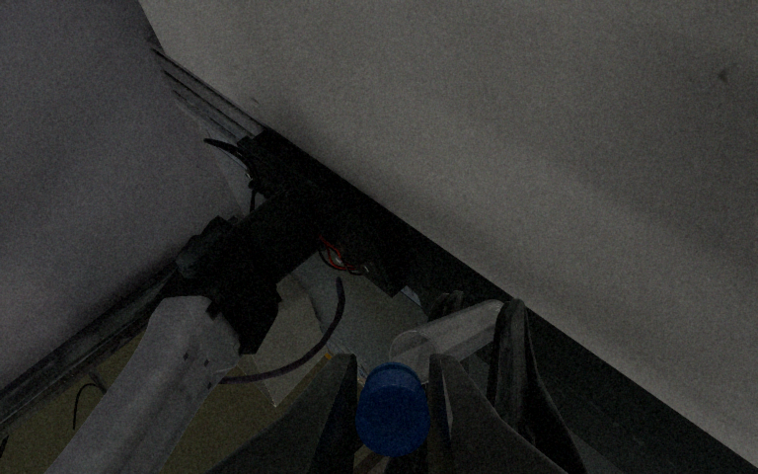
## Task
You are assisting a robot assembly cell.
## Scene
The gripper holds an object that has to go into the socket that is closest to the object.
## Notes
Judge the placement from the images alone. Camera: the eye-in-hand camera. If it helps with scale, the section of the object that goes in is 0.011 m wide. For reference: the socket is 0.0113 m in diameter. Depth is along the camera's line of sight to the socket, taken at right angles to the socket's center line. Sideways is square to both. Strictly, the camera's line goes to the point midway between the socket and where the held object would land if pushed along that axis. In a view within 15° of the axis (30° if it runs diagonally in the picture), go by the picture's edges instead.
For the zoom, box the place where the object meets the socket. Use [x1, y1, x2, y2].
[230, 234, 470, 474]
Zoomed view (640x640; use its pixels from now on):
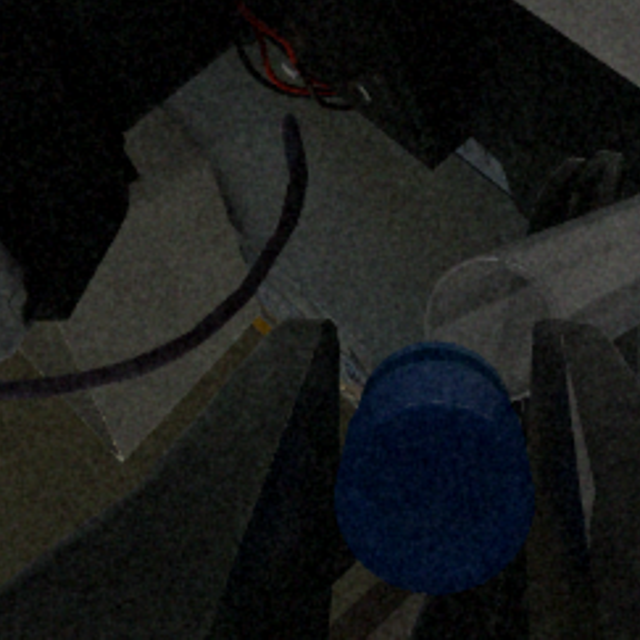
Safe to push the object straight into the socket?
Not yet. Tilt the object's tail end 18° up in the image and 15° away from the camera, pivoting on its leading end. Shift the object 3.1 mm up in the image and 0.9 mm away from the camera. Then guide it straight in.
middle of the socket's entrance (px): (492, 329)
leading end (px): (435, 406)
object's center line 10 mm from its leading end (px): (434, 460)
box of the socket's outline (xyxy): [428, 260, 558, 398]
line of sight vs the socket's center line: 22°
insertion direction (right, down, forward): [0.38, -0.02, 0.92]
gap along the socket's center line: 19.0 mm
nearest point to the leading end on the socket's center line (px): (404, 373)
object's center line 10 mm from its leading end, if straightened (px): (381, 437)
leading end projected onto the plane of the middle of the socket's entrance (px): (520, 358)
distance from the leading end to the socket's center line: 3.3 mm
